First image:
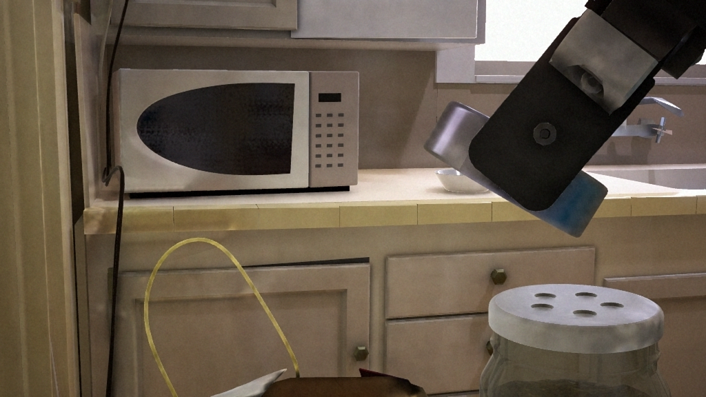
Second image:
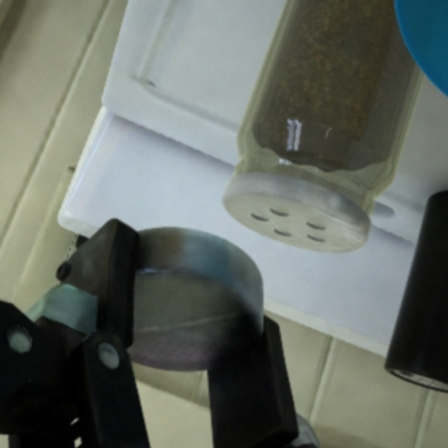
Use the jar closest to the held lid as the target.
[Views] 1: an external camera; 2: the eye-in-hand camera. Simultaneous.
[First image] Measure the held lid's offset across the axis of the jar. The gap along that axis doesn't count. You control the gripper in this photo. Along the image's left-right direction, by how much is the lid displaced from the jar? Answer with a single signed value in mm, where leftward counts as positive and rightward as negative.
+18 mm
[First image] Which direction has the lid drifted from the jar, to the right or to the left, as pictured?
It has drifted to the left.
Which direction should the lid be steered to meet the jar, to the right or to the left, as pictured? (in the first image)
It should be steered to the right.
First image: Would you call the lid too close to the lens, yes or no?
No
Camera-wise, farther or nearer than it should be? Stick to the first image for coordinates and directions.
Farther
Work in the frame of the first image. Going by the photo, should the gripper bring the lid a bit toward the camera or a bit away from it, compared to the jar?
A bit toward the camera, 15 mm.
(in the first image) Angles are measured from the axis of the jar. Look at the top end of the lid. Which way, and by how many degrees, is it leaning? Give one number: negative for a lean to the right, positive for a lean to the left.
-30°
